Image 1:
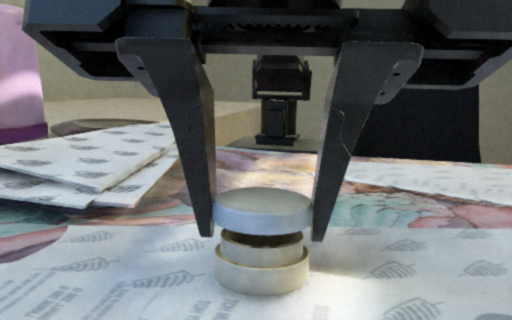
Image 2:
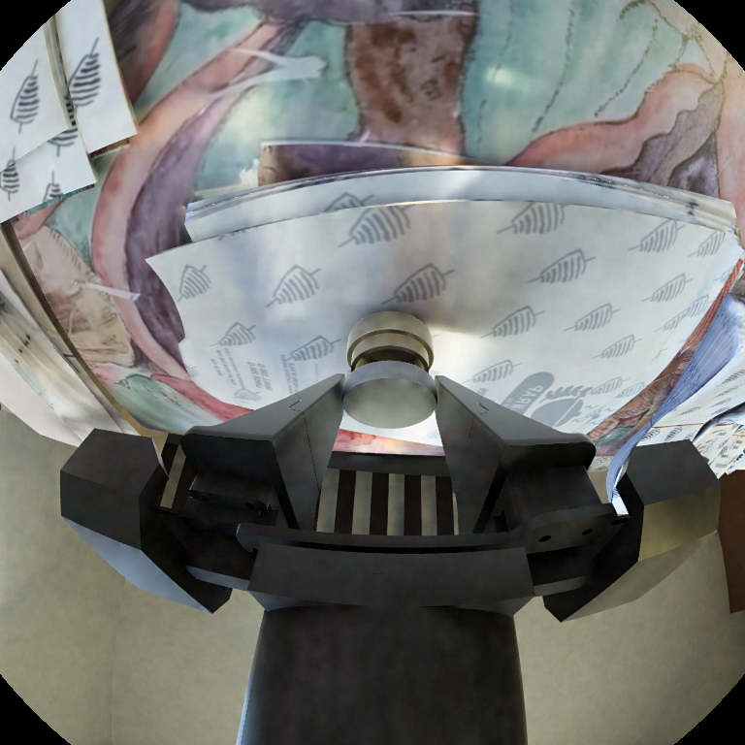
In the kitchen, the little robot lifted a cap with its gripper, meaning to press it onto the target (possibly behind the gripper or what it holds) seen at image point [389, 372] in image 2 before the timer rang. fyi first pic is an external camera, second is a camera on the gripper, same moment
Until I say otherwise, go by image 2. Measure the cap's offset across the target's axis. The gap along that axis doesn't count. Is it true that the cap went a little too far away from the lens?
Yes
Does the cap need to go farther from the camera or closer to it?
Closer to the camera, by 2.9 mm.
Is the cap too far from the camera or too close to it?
Too far from the camera, by 2.9 mm.
